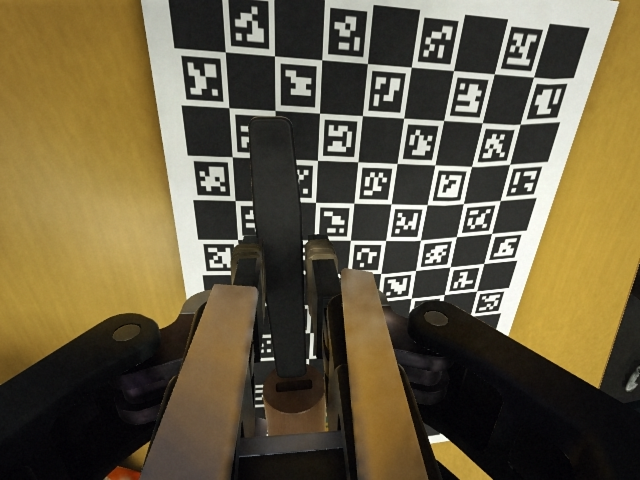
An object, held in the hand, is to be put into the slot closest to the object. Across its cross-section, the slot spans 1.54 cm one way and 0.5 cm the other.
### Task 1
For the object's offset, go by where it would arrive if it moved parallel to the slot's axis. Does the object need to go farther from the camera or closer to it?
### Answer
Closer to the camera, by 3 mm.
